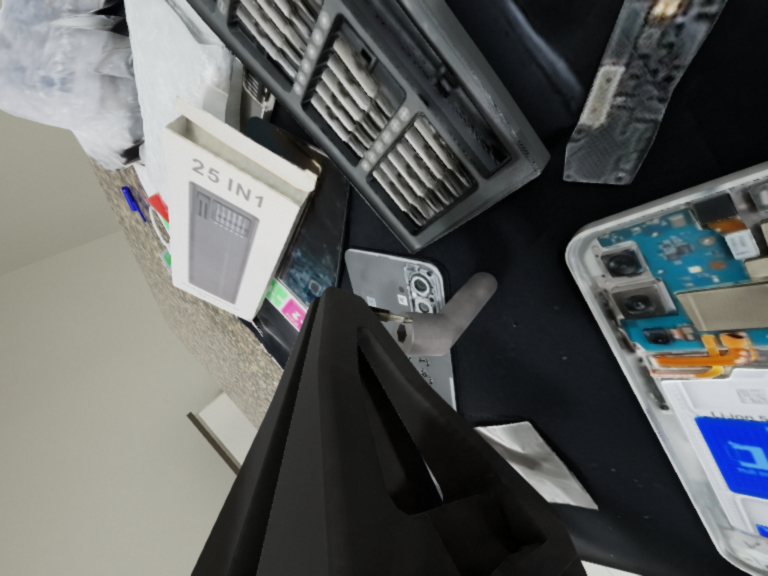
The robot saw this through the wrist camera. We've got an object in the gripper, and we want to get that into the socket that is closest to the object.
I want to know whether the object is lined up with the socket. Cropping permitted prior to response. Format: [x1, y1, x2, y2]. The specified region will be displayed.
[360, 270, 460, 370]
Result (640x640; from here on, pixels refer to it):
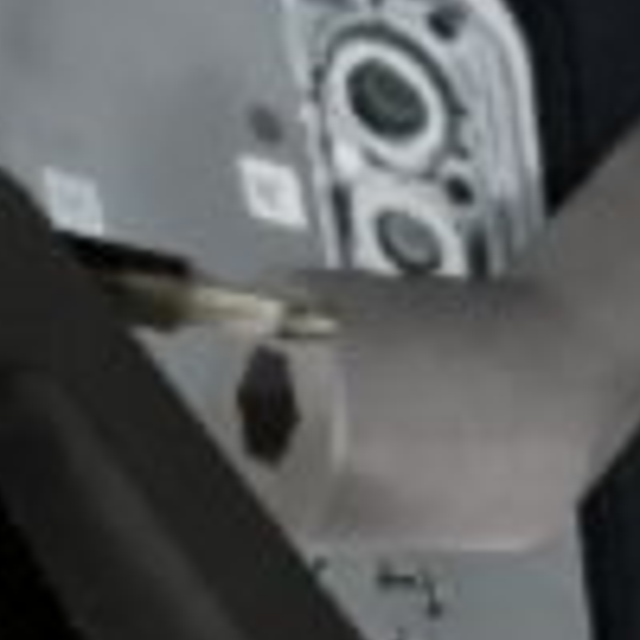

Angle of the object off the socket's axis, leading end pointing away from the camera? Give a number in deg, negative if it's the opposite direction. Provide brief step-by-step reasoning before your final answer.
If it were straight, the object would be seen about 60° from end-on
It's seen about 64° from end-on
Its tail end leans 64 - 60 = 4° away from the camera, so its leading end points toward the camera
So: -4

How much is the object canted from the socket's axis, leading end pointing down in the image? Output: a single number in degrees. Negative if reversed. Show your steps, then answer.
Leading end at (331, 329)
10 mm back along its center line: (163, 292)
If it were straight, that would be at (165, 322)
The difference has a component of 30.4 px up in the image
At about 19.06 px/mm, that's 30.4 / 19.06 = 1.6 mm
Its tail end leans asin(1.6 / 10) = 9° that way, so its leading end points down in the image
So: 9

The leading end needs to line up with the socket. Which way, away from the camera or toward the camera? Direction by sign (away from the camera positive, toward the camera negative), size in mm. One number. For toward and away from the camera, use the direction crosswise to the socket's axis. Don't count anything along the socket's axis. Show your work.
Leading end at (331, 329), socket at (266, 406)
Gap along the axis ≈ 0.7 mm
Pushed straight in, it lands at (342, 330)
Its miss has a component of 73.8 px toward the camera
Scale that way ≈ 8.67 px/mm
Offset = 73.8 / 8.67 = 8.5 mm
So: 8.5

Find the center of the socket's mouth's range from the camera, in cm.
12.0 cm

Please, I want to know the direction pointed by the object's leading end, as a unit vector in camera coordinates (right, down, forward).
[0.91, 0.23, 0.33]

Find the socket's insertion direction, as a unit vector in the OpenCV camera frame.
[0.91, 0.08, 0.42]
